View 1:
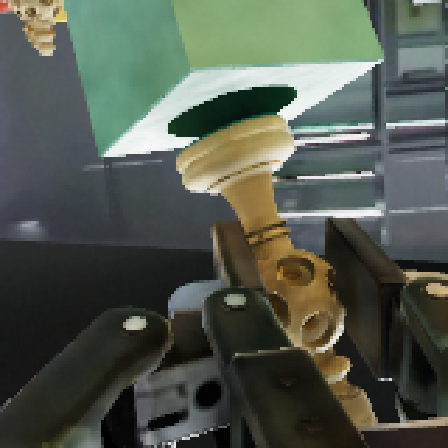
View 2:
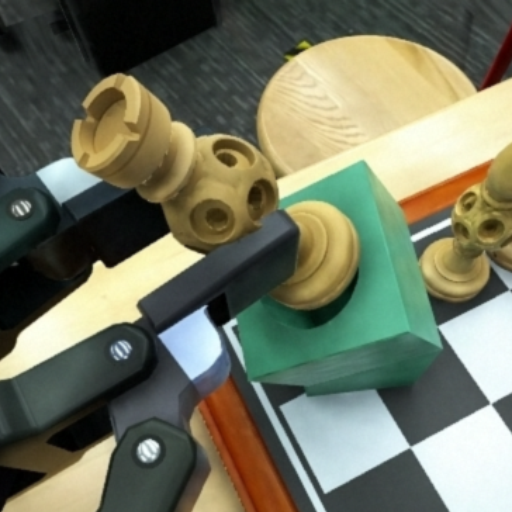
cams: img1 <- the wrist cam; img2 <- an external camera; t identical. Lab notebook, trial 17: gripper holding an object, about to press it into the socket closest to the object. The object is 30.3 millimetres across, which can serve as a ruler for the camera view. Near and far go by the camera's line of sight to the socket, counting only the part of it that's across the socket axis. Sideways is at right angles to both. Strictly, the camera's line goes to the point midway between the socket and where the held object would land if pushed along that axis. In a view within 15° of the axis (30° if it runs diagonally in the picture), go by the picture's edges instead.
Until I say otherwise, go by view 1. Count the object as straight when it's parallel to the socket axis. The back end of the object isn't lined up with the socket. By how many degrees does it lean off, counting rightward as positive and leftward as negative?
+4.3°
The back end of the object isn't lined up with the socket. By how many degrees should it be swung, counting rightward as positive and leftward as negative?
-4.3°
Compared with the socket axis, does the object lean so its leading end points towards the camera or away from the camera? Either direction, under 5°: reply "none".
none
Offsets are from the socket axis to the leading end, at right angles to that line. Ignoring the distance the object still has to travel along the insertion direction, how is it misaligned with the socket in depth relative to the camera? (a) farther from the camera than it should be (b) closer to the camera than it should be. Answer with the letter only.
a
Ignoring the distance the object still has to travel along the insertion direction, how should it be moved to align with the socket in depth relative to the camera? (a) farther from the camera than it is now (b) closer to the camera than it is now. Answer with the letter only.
b
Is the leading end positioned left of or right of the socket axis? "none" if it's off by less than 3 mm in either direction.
none
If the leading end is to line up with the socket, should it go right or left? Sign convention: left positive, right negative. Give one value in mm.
-2.4
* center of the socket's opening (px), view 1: (231, 113)
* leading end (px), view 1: (229, 136)
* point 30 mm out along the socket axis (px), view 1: (266, 228)
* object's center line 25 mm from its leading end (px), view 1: (264, 228)
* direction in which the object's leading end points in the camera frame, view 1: [-0.32, -0.91, 0.26]
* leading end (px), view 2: (314, 260)
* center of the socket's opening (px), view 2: (305, 273)
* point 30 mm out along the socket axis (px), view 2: (252, 245)
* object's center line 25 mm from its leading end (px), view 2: (267, 228)
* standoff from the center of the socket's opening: 4.4 mm
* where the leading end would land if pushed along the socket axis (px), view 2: (320, 264)
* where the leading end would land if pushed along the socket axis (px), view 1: (224, 120)
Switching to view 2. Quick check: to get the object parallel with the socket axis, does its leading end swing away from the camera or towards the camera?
away
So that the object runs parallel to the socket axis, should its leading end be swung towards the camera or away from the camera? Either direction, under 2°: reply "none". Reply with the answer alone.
away
